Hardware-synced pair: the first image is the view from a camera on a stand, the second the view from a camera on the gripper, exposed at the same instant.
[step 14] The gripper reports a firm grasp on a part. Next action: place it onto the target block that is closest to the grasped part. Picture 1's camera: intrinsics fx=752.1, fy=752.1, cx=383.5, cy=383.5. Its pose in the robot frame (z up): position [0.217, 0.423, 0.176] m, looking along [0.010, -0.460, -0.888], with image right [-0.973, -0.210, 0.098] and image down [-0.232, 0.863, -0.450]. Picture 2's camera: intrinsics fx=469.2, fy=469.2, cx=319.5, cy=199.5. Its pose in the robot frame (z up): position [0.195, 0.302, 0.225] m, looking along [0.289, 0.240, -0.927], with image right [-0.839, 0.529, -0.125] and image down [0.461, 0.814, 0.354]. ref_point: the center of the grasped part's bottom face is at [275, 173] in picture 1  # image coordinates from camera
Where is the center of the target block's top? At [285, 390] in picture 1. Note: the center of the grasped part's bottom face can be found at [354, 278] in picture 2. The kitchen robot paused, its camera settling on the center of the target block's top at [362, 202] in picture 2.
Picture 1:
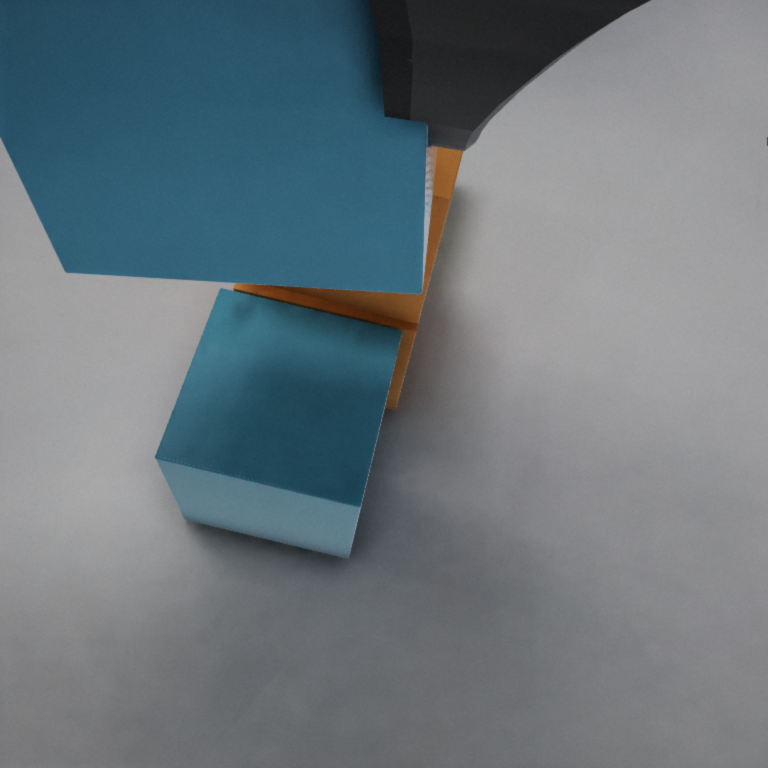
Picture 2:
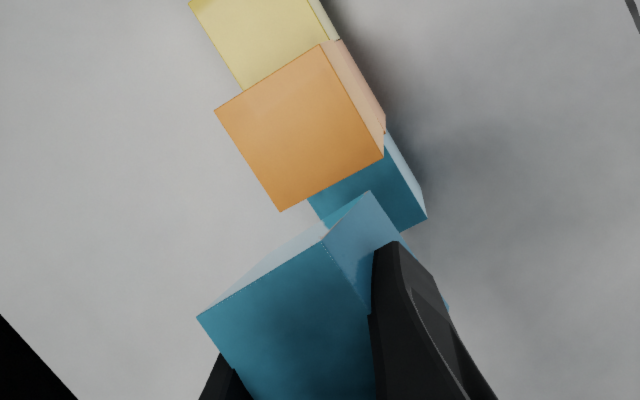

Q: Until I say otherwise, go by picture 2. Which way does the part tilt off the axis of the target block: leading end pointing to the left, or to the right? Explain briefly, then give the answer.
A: Leading end at [354, 278]
30 mm back along its center line: [319, 332]
If it were straight, that would be at [346, 343]
The difference has a component of 28.3 px to the left
At about 4.2 px/mm, that's 28.3 / 4.2 = 6.7 mm
Its tail end leans asin(6.7 / 30) = 13° that way, so its leading end points to the right
Final answer: Right

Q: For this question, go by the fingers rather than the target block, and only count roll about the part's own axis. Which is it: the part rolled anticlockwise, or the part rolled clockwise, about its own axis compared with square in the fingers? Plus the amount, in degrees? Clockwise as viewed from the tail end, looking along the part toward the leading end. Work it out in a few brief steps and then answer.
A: Across its leading end, its midline runs from [315, 223] to [391, 333]
Square in the fingers, that would run from [320, 220] to [386, 335]
So it's rolled about 6° anticlockwise
Final answer: Anticlockwise, 6 degrees

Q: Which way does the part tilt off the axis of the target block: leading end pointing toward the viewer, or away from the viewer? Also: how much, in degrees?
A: Away, 3 degrees

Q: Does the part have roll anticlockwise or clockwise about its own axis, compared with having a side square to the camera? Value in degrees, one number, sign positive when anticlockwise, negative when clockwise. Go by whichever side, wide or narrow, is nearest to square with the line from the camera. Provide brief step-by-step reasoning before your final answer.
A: Across its leading end, its midline runs from [315, 223] to [391, 333]
Square to the camera, that would run from [298, 241] to [412, 317]
So it's rolled about 25° clockwise
Final answer: -25

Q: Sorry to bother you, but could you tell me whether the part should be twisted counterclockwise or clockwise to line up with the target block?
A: Clockwise
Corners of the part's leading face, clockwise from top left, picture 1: [165, 82], [443, 92], [422, 296], [64, 274]
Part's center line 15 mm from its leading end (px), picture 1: [256, 59]
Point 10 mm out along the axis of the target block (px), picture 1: [285, 366]
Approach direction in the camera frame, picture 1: [-0.10, 0.45, 0.89]
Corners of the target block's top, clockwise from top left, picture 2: [296, 185], [380, 137], [428, 219], [346, 260]
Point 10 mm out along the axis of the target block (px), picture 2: [361, 211]
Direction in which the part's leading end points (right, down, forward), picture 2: [0.34, -0.28, 0.90]
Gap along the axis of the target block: 62.3 mm
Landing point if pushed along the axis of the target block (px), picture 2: [362, 203]
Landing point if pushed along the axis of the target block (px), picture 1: [284, 391]
